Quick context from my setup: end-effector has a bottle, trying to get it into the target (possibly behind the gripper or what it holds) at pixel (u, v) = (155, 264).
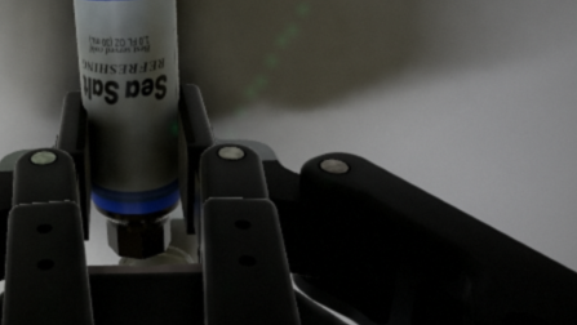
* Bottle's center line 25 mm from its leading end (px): (134, 155)
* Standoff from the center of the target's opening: 0.82 cm
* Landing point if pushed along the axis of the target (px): (140, 268)
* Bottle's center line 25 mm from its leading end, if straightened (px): (134, 155)
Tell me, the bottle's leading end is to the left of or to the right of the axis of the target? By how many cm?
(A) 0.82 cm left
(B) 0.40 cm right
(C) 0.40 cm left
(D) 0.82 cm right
C
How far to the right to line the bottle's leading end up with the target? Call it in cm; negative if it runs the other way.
0.40
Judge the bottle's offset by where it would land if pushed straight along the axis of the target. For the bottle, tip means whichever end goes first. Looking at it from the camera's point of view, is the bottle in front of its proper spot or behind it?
front
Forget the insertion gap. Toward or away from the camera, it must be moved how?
Away from the camera
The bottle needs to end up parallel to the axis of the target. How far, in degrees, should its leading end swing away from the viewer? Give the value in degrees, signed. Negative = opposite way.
0
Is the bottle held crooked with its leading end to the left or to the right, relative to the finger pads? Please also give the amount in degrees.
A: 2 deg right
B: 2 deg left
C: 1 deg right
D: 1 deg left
A
